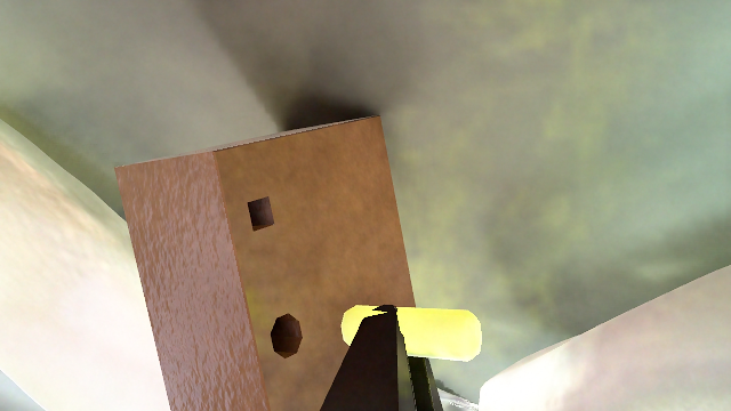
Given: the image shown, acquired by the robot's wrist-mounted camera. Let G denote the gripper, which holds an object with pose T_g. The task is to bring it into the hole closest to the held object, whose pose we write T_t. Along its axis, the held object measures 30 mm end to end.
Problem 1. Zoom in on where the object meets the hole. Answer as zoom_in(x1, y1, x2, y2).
zoom_in(250, 91, 570, 411)
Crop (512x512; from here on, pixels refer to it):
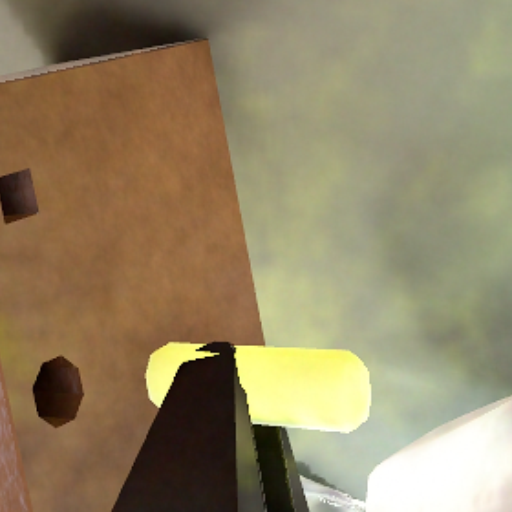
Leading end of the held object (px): (159, 377)
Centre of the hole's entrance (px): (58, 391)
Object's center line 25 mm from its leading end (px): (326, 388)
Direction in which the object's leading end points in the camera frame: [-0.76, 0.05, 0.65]
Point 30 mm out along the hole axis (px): (235, 404)
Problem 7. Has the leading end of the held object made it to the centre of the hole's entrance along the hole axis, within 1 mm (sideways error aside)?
No
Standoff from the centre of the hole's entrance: 17 mm
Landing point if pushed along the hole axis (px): (63, 372)
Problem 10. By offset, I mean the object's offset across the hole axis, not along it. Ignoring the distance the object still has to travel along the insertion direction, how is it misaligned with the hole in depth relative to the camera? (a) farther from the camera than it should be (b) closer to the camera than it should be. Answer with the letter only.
a
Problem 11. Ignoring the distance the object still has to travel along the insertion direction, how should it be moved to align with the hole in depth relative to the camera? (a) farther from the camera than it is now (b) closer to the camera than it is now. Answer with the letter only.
b
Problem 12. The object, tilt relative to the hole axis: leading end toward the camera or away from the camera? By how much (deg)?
0°
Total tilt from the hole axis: 0°
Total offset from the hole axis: 3 mm
